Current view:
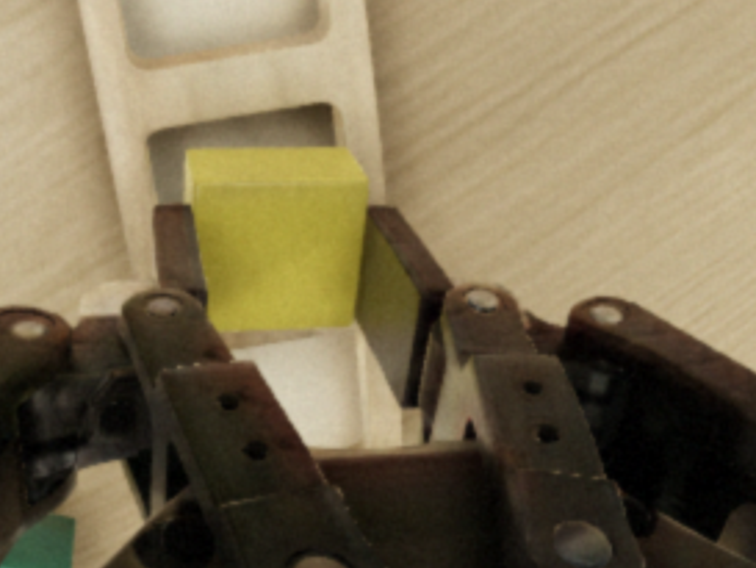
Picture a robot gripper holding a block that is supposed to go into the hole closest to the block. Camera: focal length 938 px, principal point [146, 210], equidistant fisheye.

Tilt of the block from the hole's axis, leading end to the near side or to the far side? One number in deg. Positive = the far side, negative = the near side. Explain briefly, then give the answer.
If it were straight, the block would be seen about 22° from end-on
It's seen about 27° from end-on
Its rear end leans 27 - 22 = 5° to the far side, so its leading end points to the near side
So: -5
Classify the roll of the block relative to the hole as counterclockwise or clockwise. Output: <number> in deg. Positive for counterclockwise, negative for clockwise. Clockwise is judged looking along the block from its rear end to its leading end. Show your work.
Across its leading end, its midline runs from [183, 221] to [341, 219]
Matched to the hole, that would run from [184, 234] to [341, 206]
So it's rolled about 10° clockwise
So: -10
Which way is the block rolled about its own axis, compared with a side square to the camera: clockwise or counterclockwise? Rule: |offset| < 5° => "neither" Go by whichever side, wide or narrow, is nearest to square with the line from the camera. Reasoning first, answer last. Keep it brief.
Across its leading end, its midline runs from [183, 221] to [341, 219]
Square to the camera, that would run from [188, 250] to [338, 190]
So it's rolled about 23° clockwise
So: clockwise
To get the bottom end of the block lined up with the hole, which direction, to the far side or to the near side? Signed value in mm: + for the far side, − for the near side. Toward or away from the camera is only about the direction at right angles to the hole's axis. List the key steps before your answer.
Leading end at [263, 220], hole at [255, 208]
Gap along the axis ≈ 4.9 mm
Pushed straight in, it lands at [260, 211]
Its miss has a component of 4.5 px to the far side
Scale that way ≈ 4.63 px/mm
Offset = 4.5 / 4.63 = 1.0 mm
So: -1.0
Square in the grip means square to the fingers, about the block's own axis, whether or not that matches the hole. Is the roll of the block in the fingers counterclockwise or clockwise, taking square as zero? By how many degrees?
1° counterclockwise
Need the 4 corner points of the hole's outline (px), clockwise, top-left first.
[141, 132], [340, 99], [359, 279], [173, 311]
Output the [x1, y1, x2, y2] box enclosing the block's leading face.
[181, 145, 348, 291]
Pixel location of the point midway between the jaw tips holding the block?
[271, 252]
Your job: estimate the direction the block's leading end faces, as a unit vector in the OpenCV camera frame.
[-0.05, -0.41, 0.91]
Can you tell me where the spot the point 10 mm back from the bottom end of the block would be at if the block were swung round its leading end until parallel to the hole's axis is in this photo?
[270, 239]
